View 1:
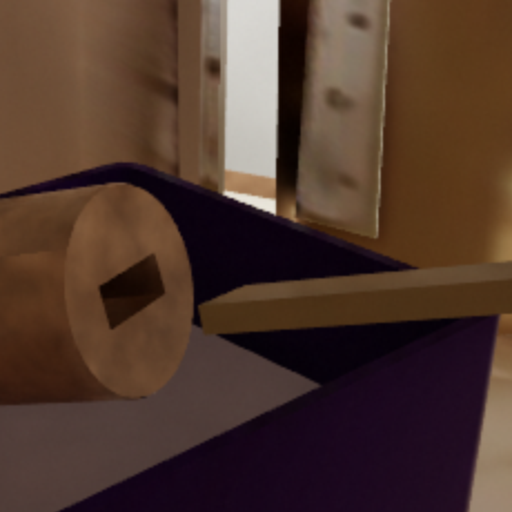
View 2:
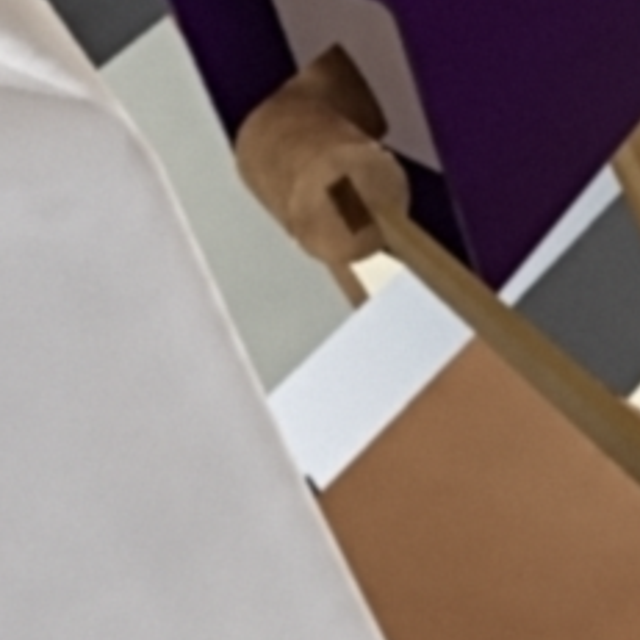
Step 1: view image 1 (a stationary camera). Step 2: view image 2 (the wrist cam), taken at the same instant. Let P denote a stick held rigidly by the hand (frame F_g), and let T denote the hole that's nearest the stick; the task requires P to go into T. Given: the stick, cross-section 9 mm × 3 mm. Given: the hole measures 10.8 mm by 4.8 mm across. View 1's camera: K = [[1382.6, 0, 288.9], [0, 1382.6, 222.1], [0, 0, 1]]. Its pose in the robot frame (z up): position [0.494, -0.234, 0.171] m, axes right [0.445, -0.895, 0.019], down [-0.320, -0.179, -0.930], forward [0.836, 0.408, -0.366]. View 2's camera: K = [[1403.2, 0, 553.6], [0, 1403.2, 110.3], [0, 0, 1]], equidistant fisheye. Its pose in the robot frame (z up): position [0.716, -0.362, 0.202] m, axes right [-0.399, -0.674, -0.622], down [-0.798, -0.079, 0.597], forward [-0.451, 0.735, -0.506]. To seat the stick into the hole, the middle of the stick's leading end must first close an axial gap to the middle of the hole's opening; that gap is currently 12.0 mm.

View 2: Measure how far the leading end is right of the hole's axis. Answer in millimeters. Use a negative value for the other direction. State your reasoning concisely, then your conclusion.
Leading end at (389, 227), hole at (349, 204)
Gap along the axis ≈ 12.0 mm
Pushed straight in, it lands at (365, 205)
Its miss has a component of 15.6 px right
Scale that way ≈ 5.4 px/mm
Offset = 15.6 / 5.4 = 2.9 mm
So: 2.9
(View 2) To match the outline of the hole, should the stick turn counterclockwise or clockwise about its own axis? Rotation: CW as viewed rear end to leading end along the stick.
Counterclockwise
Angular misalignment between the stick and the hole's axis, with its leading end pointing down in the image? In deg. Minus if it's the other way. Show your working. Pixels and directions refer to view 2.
Leading end at (389, 227)
50 mm back along its center line: (522, 347)
If it were straight, that would be at (522, 342)
The difference has a component of 5.2 px down in the image
At about 6.46 px/mm, that's 5.2 / 6.46 = 0.8 mm
Its rear end leans asin(0.8 / 50) = 1° that way, so its leading end points up in the image
So: -1
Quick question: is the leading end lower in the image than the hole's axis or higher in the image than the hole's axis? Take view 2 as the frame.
Lower
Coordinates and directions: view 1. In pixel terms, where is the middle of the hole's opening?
(133, 290)
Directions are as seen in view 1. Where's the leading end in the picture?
(225, 309)
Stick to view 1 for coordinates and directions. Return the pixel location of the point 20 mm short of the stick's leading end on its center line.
(403, 295)
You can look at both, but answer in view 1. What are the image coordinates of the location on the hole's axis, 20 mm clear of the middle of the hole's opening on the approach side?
(297, 275)
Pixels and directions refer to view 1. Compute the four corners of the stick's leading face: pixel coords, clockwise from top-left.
(198, 305), (245, 285), (251, 313), (203, 335)
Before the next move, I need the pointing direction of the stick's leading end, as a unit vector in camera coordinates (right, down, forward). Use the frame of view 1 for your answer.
[-0.85, 0.10, 0.51]
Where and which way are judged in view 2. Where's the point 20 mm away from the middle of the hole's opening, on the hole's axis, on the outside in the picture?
(391, 242)
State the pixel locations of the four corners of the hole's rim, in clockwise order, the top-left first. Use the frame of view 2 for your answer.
(324, 188), (346, 173), (374, 220), (352, 236)
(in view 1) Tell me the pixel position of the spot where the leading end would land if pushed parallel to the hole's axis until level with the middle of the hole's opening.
(129, 317)
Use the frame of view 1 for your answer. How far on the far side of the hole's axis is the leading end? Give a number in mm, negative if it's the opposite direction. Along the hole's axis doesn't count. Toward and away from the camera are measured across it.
-1.0
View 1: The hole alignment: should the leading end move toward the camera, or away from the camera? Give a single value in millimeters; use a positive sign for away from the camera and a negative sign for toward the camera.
1.0
